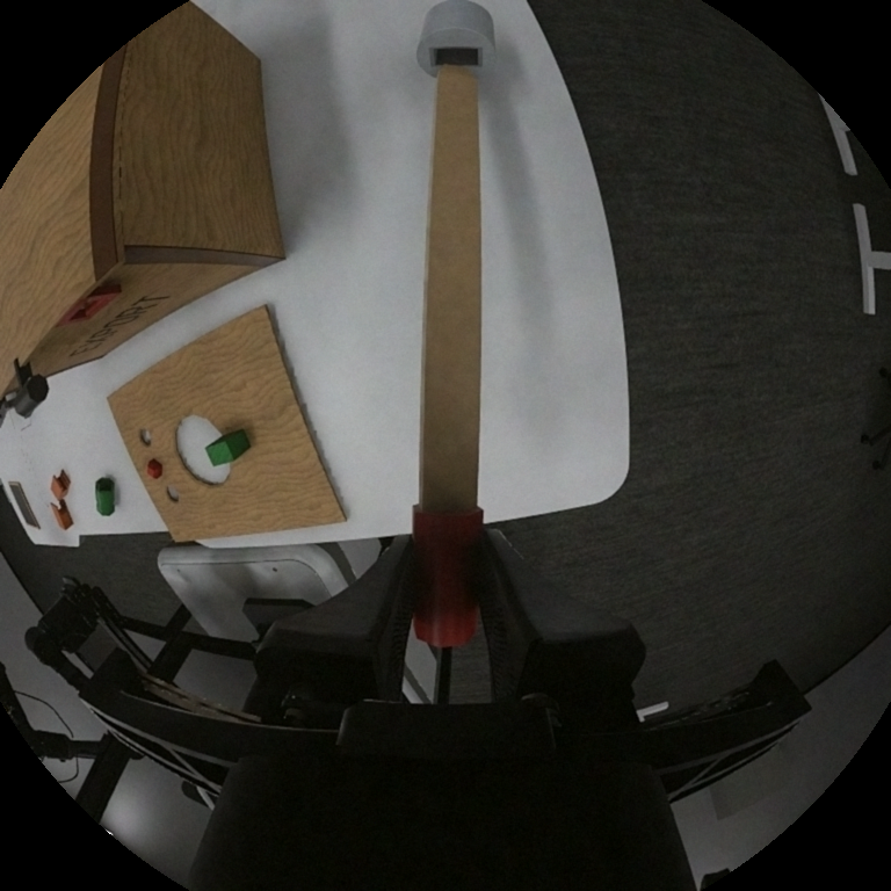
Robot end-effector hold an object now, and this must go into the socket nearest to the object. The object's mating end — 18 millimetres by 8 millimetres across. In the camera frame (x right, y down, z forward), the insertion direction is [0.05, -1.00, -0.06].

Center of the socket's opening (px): (456, 56)
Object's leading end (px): (456, 67)
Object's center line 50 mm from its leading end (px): (455, 124)
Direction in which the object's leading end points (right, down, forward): [0.02, -1.00, -0.07]
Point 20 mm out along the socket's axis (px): (454, 75)
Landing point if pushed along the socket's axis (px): (456, 62)
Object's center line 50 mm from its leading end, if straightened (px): (452, 124)
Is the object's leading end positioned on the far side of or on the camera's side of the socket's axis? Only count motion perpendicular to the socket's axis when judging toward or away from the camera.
Far side
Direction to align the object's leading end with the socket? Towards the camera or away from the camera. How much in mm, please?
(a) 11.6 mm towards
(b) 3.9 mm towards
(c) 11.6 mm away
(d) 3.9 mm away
b
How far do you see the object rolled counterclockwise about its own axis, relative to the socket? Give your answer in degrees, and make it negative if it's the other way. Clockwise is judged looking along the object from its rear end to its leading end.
-16
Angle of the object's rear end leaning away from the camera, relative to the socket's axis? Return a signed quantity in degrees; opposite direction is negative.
0
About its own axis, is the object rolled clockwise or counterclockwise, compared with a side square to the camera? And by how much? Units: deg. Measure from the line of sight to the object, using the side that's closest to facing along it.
Clockwise, 13°
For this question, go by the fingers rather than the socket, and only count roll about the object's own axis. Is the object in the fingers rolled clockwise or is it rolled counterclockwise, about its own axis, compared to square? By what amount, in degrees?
Clockwise, 13°
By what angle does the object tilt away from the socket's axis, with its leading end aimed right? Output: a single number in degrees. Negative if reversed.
-1
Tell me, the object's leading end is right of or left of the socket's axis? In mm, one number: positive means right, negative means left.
0.3
